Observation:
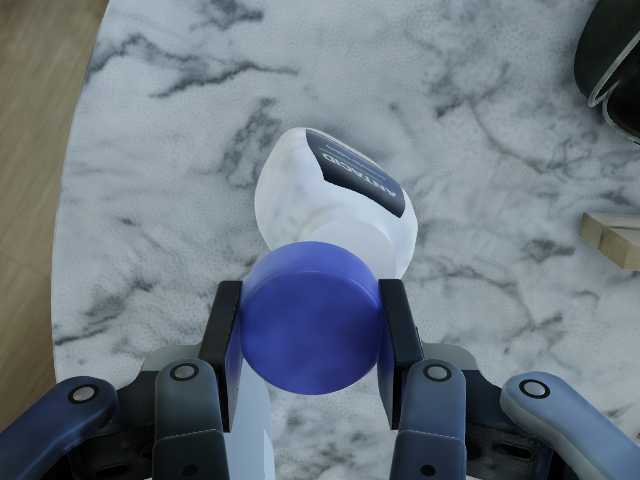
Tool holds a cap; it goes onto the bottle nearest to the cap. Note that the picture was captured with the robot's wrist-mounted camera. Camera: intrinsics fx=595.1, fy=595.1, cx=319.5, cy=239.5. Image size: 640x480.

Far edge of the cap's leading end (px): x=320, y=364
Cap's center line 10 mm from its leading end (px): x=311, y=324
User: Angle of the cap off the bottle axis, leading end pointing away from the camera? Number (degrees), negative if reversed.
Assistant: -4
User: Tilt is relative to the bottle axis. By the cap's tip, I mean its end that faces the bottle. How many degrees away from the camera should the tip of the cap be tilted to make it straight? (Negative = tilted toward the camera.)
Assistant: 4°
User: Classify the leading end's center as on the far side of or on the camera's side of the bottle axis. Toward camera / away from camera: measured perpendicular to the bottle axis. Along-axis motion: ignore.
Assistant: Camera's side
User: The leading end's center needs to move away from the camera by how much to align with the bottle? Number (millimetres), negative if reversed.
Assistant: 7.2
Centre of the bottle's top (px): x=346, y=267
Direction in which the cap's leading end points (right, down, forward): [-0.01, -0.40, 0.92]
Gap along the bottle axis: 40.6 mm
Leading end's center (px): x=311, y=305
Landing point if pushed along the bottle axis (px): x=309, y=253
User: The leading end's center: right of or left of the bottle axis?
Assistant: Left
